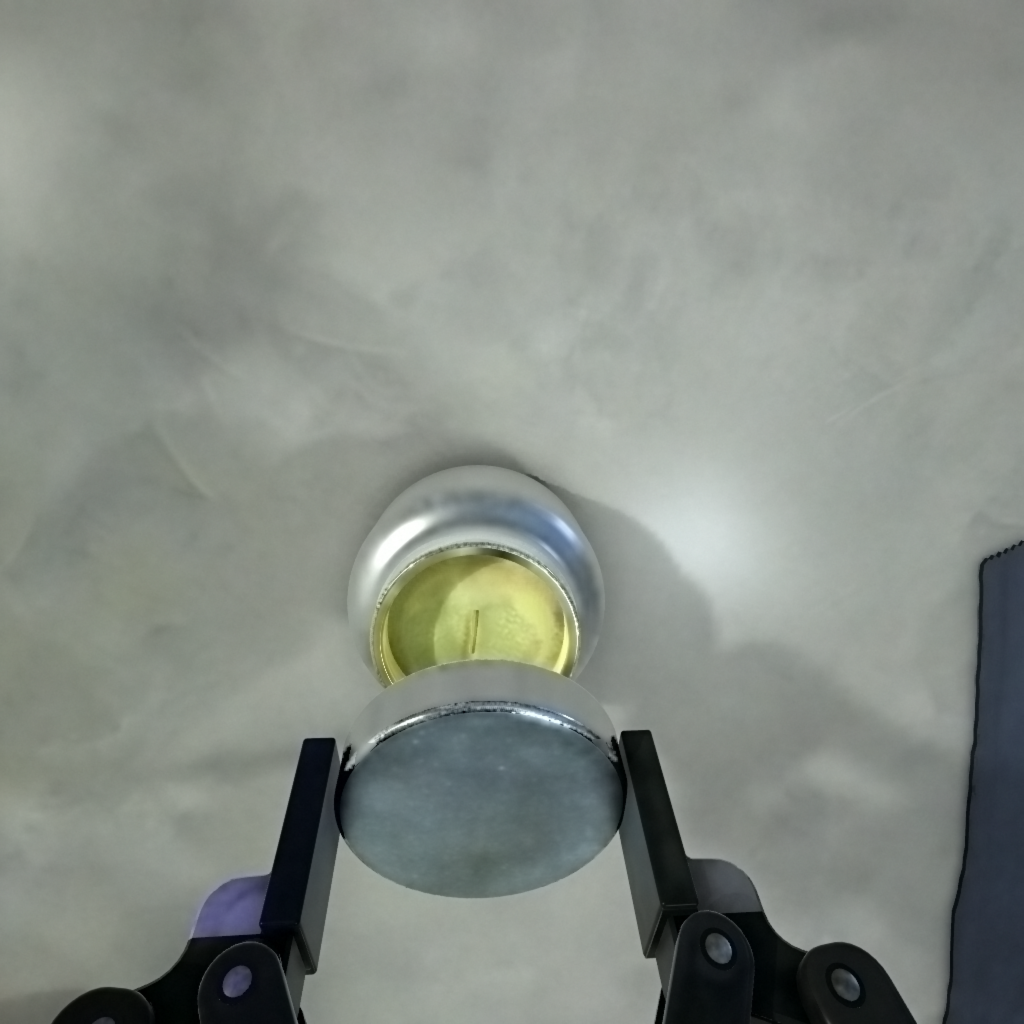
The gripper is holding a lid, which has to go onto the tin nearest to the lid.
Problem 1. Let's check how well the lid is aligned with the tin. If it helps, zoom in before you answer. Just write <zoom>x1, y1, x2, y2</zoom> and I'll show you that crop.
<zoom>230, 440, 790, 1000</zoom>
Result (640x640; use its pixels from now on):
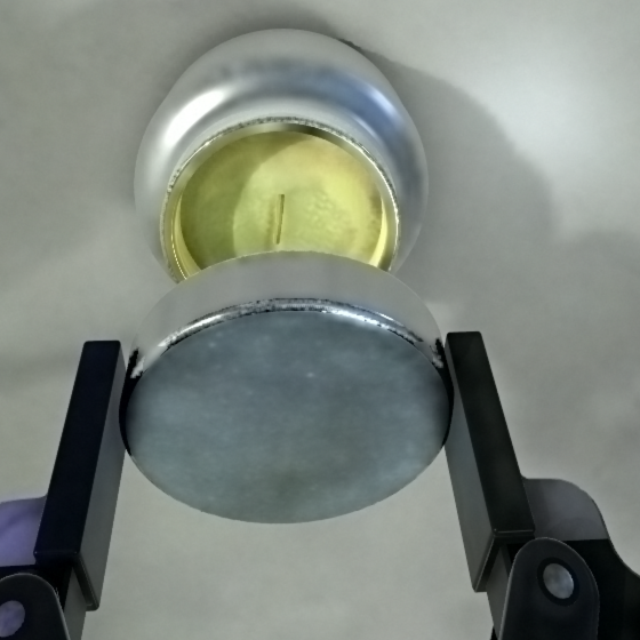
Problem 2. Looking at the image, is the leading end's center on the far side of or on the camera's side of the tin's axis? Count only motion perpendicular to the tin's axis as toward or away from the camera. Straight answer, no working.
Far side
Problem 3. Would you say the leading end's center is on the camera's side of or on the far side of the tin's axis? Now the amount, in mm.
Far side, 14.2 mm
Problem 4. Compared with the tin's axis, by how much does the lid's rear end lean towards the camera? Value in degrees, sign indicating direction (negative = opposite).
-14
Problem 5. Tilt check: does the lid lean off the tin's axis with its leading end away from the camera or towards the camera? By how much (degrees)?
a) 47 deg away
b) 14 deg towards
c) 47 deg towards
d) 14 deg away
b
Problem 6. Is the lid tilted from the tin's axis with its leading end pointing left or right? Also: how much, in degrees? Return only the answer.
Left, 1 deg
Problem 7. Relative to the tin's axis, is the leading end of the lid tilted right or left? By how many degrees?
Left, 1 deg
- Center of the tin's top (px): x=281, y=233
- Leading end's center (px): x=288, y=368
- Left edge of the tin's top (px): x=157, y=232
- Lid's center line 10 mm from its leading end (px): x=289, y=411
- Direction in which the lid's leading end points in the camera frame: [-0.06, -0.47, 0.88]
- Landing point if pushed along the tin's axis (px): x=288, y=286
